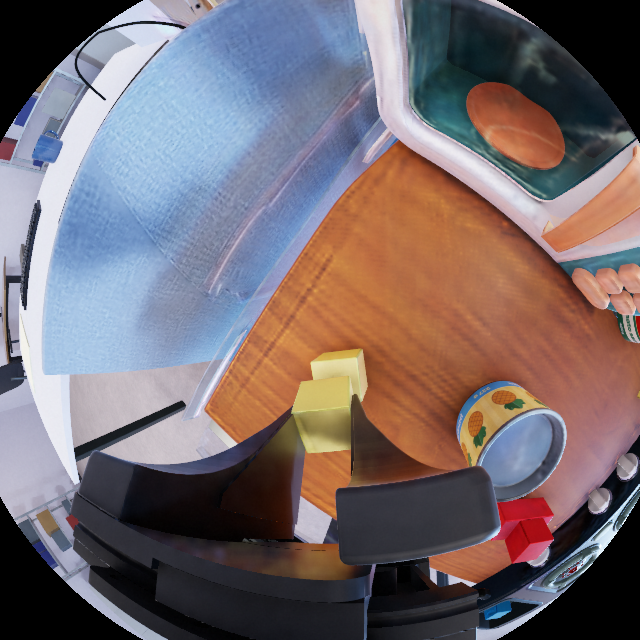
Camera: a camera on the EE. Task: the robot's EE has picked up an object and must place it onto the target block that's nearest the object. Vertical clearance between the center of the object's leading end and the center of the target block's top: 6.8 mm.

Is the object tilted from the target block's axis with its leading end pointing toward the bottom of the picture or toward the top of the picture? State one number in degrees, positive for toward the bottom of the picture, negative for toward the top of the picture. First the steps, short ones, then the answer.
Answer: Leading end at (330, 399)
20 mm back along its center line: (327, 421)
If it were straight, that would be at (321, 412)
The difference has a component of 8.1 px toward the bottom of the picture
At about 1.65 px/mm, that's 8.1 / 1.65 = 4.9 mm
Its tail end leans asin(4.9 / 20) = 14° that way, so its leading end points toward the top of the picture
=> -14
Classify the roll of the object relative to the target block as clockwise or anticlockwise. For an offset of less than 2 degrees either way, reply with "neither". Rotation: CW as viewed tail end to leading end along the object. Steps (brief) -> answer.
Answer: Across its leading end, its midline runs from (307, 401) to (353, 395)
Matched to the target block, that would run from (306, 401) to (353, 396)
So it's rolled about 1° anticlockwise
=> neither
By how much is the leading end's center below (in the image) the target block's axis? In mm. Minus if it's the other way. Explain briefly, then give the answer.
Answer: Leading end at (330, 399), target block at (336, 382)
Gap along the axis ≈ 6.8 mm
Pushed straight on, it lands at (332, 395)
Its miss has a component of 13.1 px toward the bottom of the picture
Scale that way ≈ 1.5 px/mm
Offset = 13.1 / 1.5 = 8.7 mm
=> 8.7
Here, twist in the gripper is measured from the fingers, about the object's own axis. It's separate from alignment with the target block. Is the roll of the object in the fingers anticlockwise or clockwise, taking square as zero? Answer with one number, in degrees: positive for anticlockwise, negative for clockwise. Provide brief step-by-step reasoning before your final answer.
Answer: Across its leading end, its midline runs from (307, 401) to (353, 395)
Square in the fingers, that would run from (306, 401) to (354, 396)
So it's rolled about 2° anticlockwise
=> 2
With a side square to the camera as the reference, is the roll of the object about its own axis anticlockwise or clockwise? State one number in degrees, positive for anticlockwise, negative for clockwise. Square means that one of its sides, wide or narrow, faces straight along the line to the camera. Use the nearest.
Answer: 16
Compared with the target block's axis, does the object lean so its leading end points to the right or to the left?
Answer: Left
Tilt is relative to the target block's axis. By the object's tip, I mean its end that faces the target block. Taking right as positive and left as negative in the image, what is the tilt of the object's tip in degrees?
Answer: -10°
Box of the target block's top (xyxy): [309, 356, 363, 405]
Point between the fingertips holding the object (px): (327, 401)
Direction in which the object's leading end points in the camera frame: [0.10, -0.32, 0.94]
